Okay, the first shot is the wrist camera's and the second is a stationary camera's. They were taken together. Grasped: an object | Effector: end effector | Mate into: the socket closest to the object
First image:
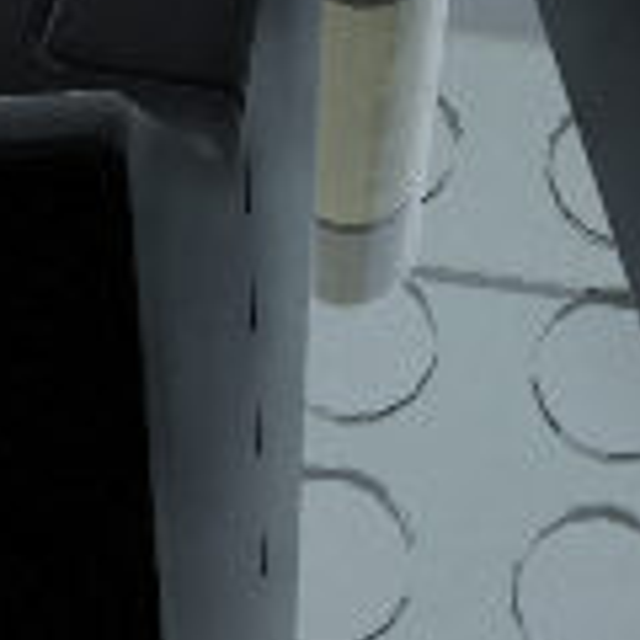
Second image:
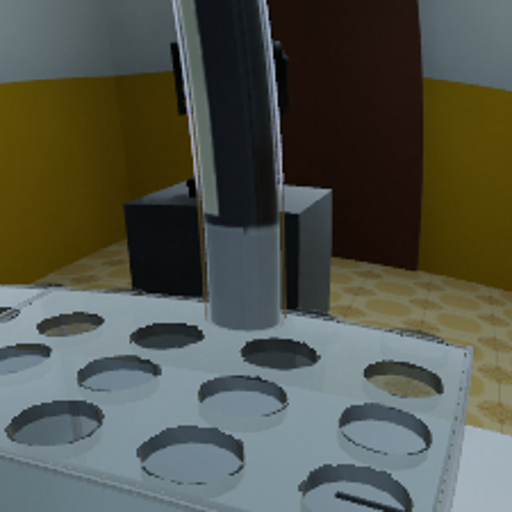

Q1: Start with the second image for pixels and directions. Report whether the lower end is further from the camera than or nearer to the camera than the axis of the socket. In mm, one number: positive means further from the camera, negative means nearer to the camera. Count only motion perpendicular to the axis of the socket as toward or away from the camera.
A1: -2
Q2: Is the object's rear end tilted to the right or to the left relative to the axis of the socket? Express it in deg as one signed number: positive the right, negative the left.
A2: -0.9
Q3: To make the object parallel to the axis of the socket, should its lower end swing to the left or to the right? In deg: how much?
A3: 0.9° left
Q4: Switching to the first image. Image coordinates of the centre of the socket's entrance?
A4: (353, 334)
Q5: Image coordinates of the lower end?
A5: (346, 247)
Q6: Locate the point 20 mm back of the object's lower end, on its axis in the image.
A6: (355, 114)
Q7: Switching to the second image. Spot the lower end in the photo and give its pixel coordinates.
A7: (245, 318)
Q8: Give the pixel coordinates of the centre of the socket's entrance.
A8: (242, 396)
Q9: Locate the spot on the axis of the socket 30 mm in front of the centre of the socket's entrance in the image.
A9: (238, 158)
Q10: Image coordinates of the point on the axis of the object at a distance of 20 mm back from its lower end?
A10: (236, 149)
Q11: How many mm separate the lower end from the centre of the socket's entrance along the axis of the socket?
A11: 11 mm
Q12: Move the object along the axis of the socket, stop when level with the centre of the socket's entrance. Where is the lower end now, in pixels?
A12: (244, 402)
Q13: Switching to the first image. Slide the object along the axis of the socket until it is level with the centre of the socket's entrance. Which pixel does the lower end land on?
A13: (344, 311)
